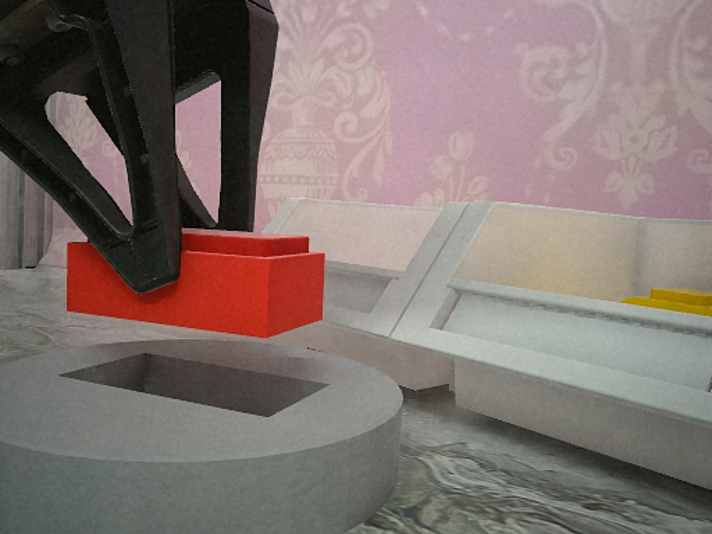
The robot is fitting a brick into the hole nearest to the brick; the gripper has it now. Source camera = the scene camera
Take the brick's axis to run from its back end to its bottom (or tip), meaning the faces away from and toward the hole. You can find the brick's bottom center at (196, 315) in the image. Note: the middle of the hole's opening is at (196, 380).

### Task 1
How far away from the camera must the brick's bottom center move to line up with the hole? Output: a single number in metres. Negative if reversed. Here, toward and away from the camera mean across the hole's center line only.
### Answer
0.0013
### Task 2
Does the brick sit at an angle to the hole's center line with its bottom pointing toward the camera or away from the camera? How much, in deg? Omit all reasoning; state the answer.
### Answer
Away, 1°
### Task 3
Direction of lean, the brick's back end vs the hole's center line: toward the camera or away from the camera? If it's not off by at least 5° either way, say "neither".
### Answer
neither
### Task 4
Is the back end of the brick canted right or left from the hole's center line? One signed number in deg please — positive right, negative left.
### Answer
-1
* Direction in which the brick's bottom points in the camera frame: [-0.05, 0.99, 0.09]
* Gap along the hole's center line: 0.0190 m
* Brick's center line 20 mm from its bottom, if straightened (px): (199, 245)
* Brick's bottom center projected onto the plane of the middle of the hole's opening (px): (193, 381)
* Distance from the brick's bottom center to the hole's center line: 0.0015 m
